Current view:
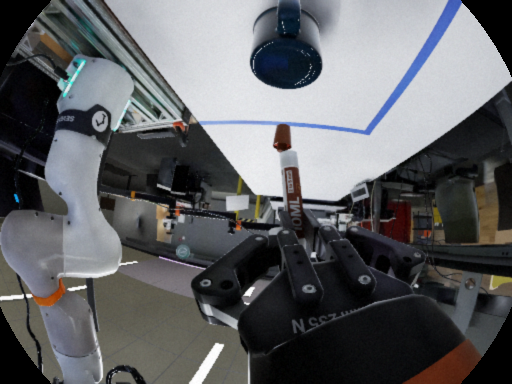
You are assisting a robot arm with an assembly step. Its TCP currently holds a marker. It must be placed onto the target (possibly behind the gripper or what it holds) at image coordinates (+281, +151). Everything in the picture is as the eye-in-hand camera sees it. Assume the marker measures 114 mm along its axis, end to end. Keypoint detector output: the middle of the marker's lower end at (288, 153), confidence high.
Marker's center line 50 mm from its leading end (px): (293, 204)
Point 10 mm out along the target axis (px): (281, 161)
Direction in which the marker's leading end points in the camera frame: [-0.05, -0.97, 0.22]
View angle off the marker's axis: 67 degrees
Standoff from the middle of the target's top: 2 mm
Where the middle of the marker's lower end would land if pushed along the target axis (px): (288, 151)

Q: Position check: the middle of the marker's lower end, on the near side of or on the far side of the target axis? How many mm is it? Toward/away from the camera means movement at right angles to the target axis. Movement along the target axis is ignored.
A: Unclear from this view: somewhere between 8 mm to the near side and 3 mm to the far side. I'd look again from closer, or from another side.
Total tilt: 9 degrees
